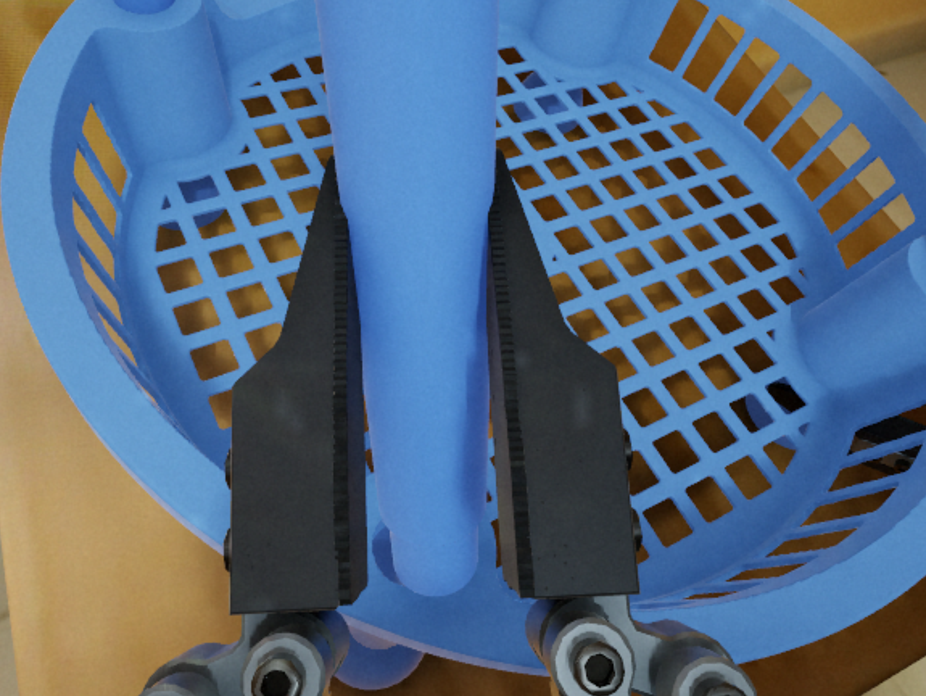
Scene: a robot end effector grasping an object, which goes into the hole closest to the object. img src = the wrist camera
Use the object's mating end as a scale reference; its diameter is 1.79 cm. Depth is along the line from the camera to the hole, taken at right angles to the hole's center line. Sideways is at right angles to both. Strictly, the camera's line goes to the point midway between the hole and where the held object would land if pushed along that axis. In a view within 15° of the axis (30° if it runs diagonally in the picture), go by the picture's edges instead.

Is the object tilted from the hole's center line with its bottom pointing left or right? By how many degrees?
Right, 19°
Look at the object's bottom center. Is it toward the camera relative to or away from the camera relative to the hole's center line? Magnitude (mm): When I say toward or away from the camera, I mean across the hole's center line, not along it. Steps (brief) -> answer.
Bottom at [435, 560], hole at [413, 545]
Gap along the axis ≈ 8.6 mm
Pushed straight in, it lands at [429, 570]
Its miss has a component of 13.5 px toward the camera
Scale that way ≈ 4.41 px/mm
Offset = 13.5 / 4.41 = 3.1 mm
Answer: Toward, 3.1 mm
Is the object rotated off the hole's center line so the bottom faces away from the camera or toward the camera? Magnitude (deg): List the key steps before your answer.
Bottom at [435, 560]
50 mm back along its center line: [426, 387]
If it were straight, that would be at [489, 477]
The difference has a component of 56.2 px away from the camera
At about 5.55 px/mm, that's 56.2 / 5.55 = 10.1 mm
Its tail end leans asin(10.1 / 50) = 12° that way, so its bottom points toward the camera
Answer: Toward, 12°
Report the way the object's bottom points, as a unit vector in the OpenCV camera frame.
[0.03, 0.79, 0.62]
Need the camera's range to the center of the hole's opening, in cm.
16.5 cm
